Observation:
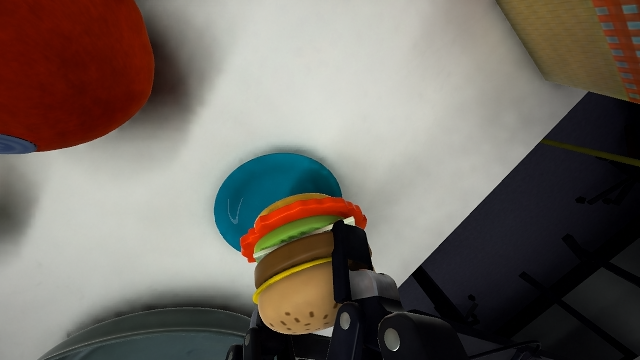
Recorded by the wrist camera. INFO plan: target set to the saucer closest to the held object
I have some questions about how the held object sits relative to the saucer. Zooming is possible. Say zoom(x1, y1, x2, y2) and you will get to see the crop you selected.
zoom(130, 40, 450, 360)
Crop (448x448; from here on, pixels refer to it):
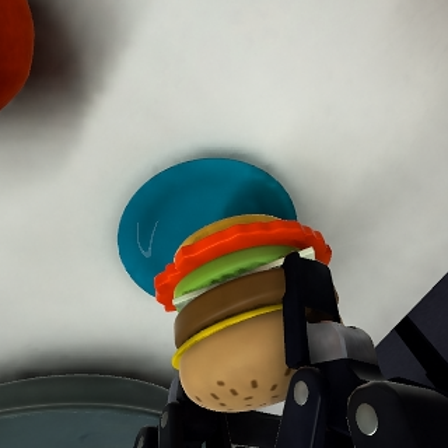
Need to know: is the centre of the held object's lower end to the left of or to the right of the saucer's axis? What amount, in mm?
right, 11.1 mm
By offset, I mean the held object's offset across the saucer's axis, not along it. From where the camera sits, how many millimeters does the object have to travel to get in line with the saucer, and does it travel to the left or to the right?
11.1 mm, to the left
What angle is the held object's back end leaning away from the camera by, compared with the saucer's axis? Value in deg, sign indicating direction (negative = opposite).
24
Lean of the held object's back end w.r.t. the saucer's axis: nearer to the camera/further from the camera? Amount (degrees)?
further, 24 degrees
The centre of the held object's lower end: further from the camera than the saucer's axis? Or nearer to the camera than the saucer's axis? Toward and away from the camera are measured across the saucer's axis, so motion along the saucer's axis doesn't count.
nearer
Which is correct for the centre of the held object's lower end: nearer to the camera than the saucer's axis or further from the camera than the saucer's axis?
nearer
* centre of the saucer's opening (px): (214,241)
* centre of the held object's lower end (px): (236,248)
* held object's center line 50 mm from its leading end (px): (260,356)
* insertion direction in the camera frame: [-0.23, -0.41, 0.88]
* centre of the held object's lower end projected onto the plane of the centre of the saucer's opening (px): (232,229)
